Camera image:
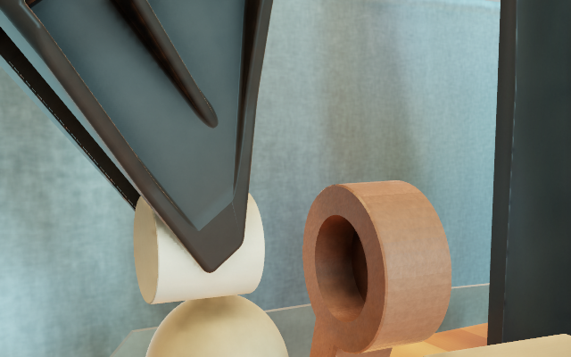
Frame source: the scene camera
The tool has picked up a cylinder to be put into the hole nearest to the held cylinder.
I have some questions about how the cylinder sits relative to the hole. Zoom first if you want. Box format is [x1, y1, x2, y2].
[70, 7, 420, 357]
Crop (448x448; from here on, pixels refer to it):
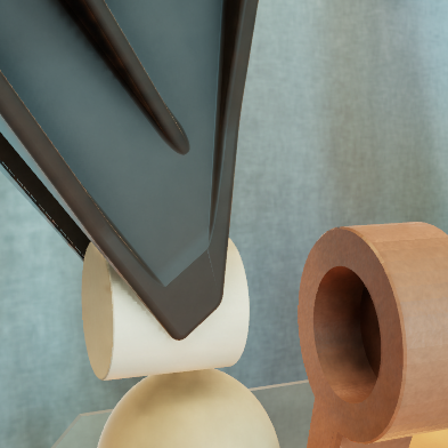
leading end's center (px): (224, 299)
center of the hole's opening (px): (344, 334)
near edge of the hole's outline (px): (380, 332)
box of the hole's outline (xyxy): [313, 266, 380, 403]
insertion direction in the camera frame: [0.91, -0.05, 0.42]
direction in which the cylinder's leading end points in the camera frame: [0.91, -0.03, 0.41]
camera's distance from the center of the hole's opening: 21.1 cm
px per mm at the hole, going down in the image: 4.2
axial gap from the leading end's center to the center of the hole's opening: 32 mm
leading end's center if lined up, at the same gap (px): (219, 349)
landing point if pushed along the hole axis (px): (352, 287)
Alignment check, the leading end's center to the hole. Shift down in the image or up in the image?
down
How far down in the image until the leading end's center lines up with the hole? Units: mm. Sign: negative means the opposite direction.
11
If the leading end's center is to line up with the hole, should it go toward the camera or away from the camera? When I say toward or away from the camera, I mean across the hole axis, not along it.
away
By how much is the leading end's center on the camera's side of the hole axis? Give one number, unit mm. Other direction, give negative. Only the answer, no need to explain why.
7
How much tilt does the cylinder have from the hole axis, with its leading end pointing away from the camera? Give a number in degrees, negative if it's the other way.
-0.2
